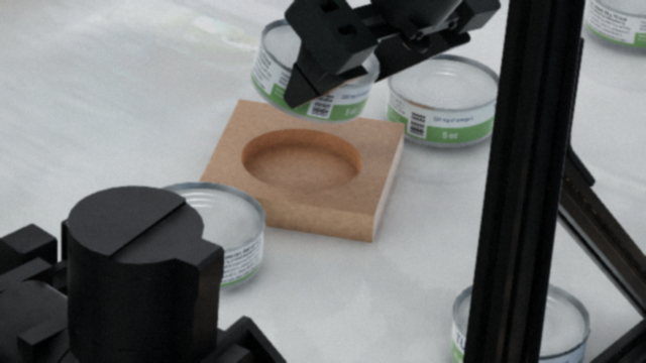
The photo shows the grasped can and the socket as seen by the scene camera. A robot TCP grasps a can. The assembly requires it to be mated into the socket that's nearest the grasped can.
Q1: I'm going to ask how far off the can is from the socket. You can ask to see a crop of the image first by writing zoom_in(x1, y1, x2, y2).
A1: zoom_in(230, 40, 440, 250)
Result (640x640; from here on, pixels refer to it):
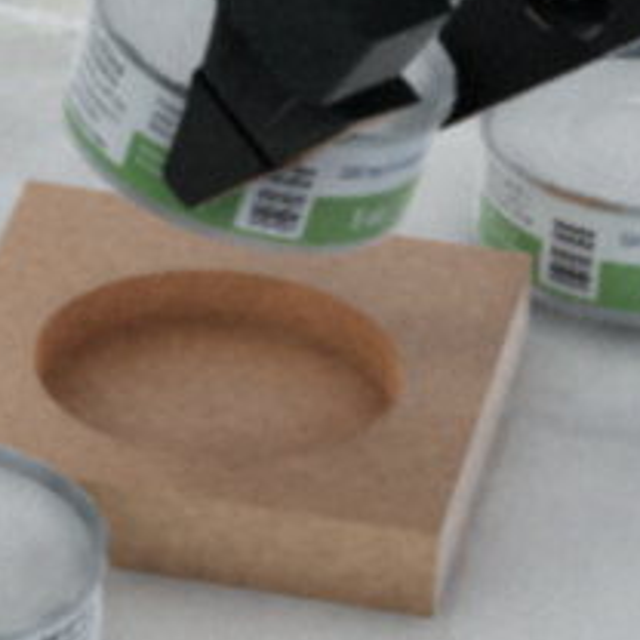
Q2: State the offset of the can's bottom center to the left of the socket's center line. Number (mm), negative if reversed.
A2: -0.1
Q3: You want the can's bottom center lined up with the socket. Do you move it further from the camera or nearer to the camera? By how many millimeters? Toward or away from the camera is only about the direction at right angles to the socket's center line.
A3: nearer, 16.0 mm
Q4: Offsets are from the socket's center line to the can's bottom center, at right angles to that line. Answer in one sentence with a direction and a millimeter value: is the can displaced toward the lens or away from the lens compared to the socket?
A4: It is displaced 16.0 mm away from the lens.
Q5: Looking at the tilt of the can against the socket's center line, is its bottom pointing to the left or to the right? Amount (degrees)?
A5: left, 14 degrees
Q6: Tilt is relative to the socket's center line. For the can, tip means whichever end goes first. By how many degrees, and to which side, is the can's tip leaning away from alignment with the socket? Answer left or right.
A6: 14 degrees, left
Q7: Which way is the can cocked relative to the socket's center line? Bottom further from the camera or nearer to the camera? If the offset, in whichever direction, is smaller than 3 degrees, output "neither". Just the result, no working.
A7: neither
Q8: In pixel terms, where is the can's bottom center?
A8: (231, 161)
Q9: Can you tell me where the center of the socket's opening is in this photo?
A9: (218, 362)
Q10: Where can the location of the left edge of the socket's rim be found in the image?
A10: (33, 351)
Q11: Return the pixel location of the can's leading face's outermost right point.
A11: (399, 209)
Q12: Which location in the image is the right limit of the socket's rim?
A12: (402, 374)
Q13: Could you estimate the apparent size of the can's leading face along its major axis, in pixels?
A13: 352 px
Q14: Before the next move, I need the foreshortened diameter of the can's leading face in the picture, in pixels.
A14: 166 px
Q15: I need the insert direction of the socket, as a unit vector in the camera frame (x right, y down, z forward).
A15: [-0.06, 0.85, 0.52]
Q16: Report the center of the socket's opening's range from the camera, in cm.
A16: 143.8 cm
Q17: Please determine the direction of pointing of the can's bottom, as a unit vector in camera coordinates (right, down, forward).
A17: [-0.30, 0.81, 0.50]
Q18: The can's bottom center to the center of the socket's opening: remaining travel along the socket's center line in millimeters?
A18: 43.9 mm
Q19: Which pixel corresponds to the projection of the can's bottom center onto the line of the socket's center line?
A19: (228, 196)
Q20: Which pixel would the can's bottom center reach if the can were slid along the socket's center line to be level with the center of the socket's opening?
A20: (221, 327)
